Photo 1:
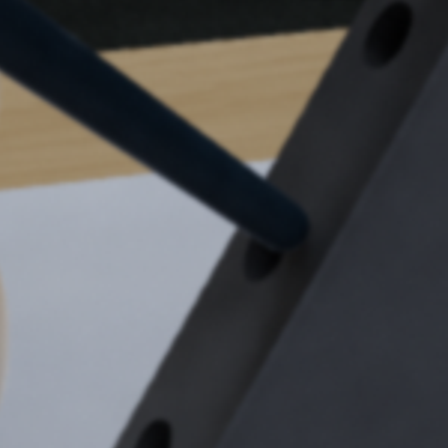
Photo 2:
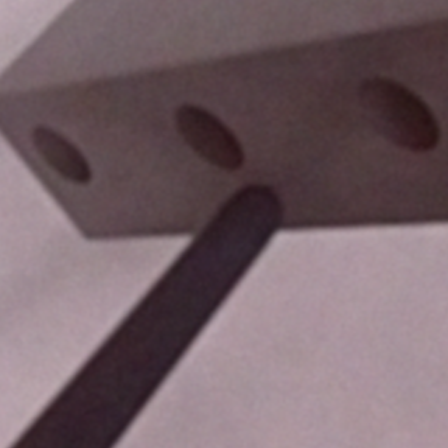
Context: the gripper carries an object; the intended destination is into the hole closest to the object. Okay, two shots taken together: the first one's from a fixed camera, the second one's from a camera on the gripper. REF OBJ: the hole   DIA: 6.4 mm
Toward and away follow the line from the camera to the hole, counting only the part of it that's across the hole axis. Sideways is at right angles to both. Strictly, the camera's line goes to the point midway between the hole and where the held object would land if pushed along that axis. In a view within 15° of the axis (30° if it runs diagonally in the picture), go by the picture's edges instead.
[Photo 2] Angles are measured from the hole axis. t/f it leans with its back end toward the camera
true
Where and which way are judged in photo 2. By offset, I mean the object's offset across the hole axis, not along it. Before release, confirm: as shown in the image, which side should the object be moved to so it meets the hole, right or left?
Left
